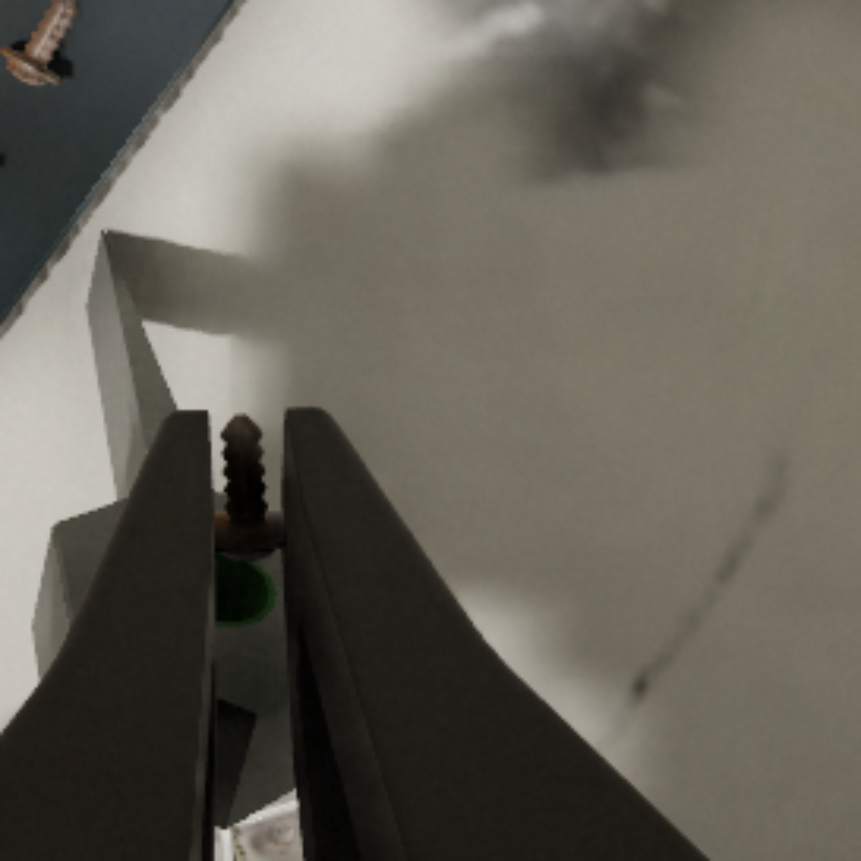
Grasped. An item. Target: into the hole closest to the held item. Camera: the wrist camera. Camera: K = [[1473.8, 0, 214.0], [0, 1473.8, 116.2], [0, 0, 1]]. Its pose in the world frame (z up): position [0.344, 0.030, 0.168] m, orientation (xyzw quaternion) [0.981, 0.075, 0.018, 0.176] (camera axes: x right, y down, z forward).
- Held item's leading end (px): (248, 551)
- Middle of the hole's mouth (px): (214, 583)
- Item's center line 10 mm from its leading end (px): (240, 426)
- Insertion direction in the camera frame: [-0.21, 0.92, 0.34]
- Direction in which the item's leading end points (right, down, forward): [0.06, 0.98, 0.19]
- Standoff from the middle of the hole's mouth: 1.05 cm
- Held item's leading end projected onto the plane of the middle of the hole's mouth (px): (219, 661)
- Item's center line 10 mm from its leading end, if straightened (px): (277, 439)
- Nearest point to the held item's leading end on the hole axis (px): (241, 478)

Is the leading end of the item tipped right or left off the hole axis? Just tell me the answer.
Right

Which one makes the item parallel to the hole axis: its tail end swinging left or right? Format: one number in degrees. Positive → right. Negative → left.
16

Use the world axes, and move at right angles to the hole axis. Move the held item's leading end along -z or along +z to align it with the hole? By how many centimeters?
-z, 0.94 cm

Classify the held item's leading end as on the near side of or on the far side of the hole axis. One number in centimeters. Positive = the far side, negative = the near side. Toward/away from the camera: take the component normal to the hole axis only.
-0.92

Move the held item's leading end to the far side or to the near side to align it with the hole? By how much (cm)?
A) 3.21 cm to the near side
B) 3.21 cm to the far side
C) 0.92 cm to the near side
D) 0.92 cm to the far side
D

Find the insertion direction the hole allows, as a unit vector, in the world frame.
[-0.05, -1.00, 0.00]

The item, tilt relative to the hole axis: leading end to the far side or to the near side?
Near side

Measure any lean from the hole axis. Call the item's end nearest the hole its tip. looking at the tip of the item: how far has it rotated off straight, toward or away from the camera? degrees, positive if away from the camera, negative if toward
-7°

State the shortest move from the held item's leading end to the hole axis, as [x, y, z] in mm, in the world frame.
[-0.3, 0.0, -9.4]

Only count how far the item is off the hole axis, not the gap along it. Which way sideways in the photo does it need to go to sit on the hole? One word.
left

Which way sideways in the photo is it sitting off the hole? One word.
right

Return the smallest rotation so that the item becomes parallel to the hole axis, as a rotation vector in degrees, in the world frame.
[10, -1, -15]

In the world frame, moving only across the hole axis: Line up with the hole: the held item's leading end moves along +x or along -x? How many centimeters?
-x, 0.03 cm
